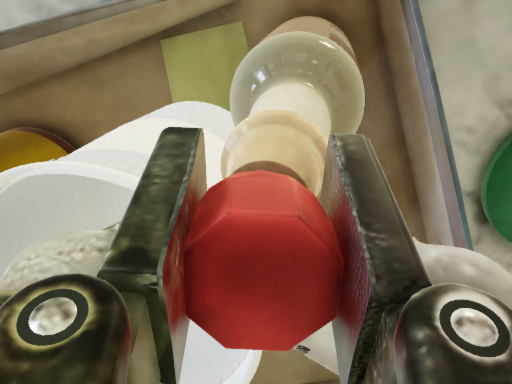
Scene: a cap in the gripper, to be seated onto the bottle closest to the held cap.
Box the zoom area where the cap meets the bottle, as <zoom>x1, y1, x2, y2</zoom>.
<zoom>130, 120, 350, 340</zoom>
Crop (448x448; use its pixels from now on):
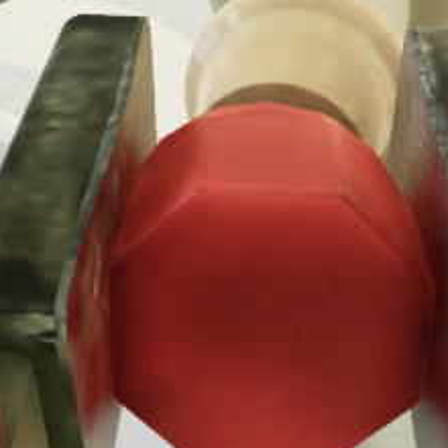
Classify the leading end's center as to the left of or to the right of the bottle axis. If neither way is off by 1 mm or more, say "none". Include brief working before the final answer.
Leading end at (263,235), bottle at (276,168)
Gap along the axis ≈ 12.6 mm
Pushed straight on, it lands at (281,170)
Its miss has a component of 6.3 px to the right
Scale that way ≈ 10.43 px/mm
Offset = 6.3 / 10.43 = 0.6 mm
=> none
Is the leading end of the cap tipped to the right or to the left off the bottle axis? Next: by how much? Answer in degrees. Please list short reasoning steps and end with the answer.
Leading end at (263,235)
10 mm back along its center line: (263,302)
If it were straight, that would be at (244,302)
The difference has a component of 17.5 px to the right
At about 13.6 px/mm, that's 17.5 / 13.6 = 1.3 mm
Its back end leans asin(1.3 / 10) = 7° that way, so its leading end points to the left
=> left, 7°
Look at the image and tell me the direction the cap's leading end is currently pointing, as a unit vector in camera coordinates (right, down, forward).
[0.01, -0.40, 0.92]
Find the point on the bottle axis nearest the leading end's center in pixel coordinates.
(256,233)
